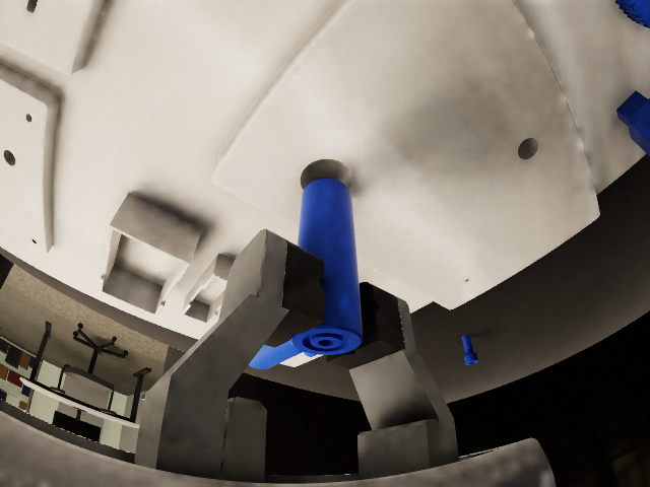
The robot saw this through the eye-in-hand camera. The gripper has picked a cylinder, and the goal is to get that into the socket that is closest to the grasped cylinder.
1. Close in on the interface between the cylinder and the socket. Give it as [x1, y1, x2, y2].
[200, 130, 460, 390]
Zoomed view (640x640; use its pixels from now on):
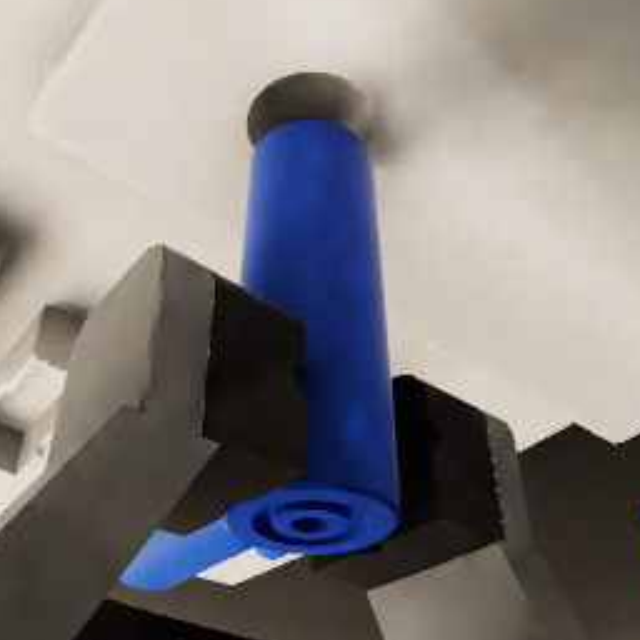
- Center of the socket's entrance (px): (310, 126)
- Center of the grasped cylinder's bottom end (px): (311, 167)
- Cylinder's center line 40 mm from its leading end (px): (310, 436)
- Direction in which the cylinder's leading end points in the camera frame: [0.01, -0.74, 0.67]
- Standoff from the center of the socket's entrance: 4 mm
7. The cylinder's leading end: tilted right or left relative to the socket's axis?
Right
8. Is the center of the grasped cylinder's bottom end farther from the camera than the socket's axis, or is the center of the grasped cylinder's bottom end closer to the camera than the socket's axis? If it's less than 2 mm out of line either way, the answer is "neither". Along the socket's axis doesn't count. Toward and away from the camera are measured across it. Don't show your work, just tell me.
Farther
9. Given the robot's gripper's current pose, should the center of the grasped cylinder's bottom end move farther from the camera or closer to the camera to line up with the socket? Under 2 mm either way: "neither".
Closer
